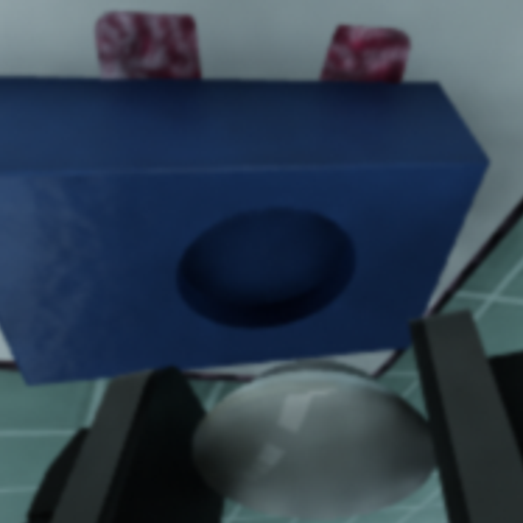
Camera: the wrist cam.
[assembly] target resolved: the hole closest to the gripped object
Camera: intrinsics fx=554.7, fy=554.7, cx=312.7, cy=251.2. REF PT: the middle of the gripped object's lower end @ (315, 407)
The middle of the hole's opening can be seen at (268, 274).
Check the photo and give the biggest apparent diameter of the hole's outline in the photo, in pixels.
181
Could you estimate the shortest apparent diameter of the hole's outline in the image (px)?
118
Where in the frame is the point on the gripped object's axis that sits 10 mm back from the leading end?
(314, 481)
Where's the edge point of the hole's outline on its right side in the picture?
(356, 257)
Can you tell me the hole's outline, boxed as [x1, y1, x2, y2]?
[176, 207, 356, 328]
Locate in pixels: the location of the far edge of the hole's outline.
(279, 325)
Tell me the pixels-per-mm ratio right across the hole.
5.3
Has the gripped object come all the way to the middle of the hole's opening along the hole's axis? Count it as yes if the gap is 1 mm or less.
No
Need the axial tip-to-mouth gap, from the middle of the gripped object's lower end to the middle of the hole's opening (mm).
35
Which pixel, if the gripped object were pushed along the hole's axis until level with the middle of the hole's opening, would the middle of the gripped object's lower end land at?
(276, 223)
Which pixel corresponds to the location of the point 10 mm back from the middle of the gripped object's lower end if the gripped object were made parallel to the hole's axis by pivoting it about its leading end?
(331, 484)
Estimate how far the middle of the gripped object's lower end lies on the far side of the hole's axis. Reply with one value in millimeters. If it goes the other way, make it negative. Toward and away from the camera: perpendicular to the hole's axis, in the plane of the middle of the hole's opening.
-13
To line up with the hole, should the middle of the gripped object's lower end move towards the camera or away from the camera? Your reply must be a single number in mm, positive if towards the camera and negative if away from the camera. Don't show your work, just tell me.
-13
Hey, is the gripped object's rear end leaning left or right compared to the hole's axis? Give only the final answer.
Left
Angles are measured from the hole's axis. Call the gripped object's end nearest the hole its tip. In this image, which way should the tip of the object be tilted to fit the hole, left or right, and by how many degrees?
Left, 11 degrees
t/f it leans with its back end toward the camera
true
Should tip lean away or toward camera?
toward
